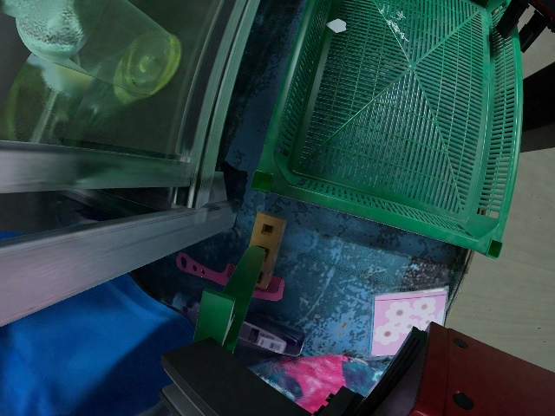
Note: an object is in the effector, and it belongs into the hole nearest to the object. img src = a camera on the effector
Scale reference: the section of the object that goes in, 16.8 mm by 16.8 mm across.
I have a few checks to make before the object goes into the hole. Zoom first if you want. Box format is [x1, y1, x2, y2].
[190, 210, 290, 310]
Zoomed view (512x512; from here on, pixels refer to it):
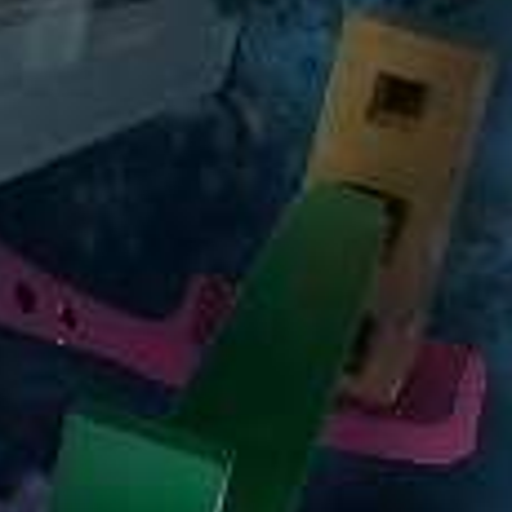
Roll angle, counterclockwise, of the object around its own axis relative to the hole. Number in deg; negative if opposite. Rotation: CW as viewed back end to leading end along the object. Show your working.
Across its leading end, its midline runs from (307, 209) to (377, 232)
Matched to the hole, that would run from (307, 211) to (378, 230)
So it's rolled about 3° clockwise
=> -3
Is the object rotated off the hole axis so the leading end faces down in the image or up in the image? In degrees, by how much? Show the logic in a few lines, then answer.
Leading end at (342, 220)
50 mm back along its center line: (306, 302)
If it were straight, that would be at (270, 285)
The difference has a component of 14.5 px down in the image
At about 4.9 px/mm, that's 14.5 / 4.9 = 3.0 mm
Its back end leans asin(3.0 / 50) = 3° that way, so its leading end points up in the image
=> Up, 3°
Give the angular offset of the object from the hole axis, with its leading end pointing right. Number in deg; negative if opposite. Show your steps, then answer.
Leading end at (342, 220)
50 mm back along its center line: (306, 302)
If it were straight, that would be at (270, 285)
The difference has a component of 34.4 px right
At about 4.99 px/mm, that's 34.4 / 4.99 = 6.9 mm
Its back end leans asin(6.9 / 50) = 8° that way, so its leading end points left
=> -8
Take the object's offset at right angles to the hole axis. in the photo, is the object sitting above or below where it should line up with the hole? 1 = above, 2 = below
1
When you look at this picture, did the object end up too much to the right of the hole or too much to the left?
left
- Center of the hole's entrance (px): (364, 223)
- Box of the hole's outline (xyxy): [321, 177, 409, 269]
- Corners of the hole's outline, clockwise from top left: (338, 177), (409, 200), (391, 269), (321, 246)
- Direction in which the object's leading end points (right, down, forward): [0.06, -0.14, 0.99]
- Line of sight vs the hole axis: 21°
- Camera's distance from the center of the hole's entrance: 30.1 cm
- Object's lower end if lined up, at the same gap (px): (358, 229)
